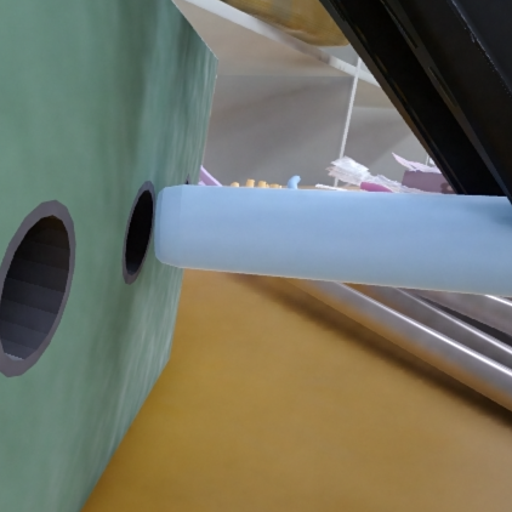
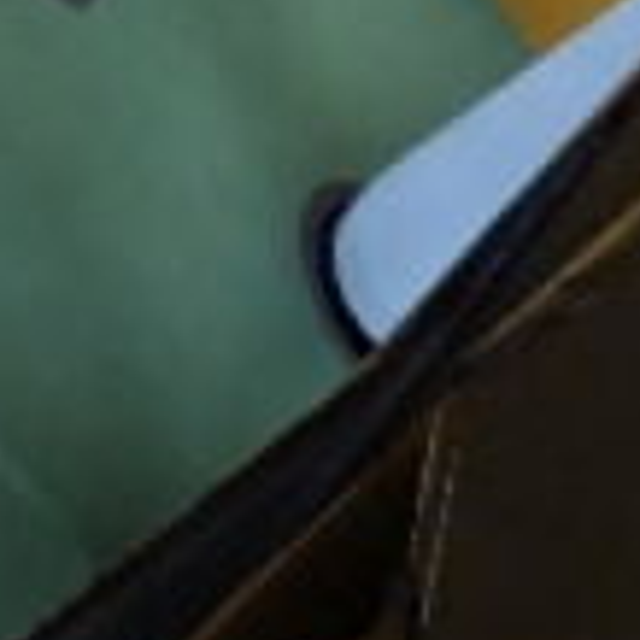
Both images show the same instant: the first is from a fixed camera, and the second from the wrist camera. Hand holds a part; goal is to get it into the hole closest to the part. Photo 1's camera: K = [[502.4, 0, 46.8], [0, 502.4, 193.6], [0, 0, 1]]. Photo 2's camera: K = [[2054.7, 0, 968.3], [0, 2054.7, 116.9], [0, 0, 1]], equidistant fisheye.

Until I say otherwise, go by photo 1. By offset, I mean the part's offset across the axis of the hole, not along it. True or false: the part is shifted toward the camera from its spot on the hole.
False

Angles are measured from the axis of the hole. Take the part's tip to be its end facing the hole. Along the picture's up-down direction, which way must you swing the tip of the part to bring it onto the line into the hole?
Upward

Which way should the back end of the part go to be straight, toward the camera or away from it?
Toward the camera, by 7°.

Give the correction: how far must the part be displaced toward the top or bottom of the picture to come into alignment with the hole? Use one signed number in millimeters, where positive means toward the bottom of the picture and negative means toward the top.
+2 mm
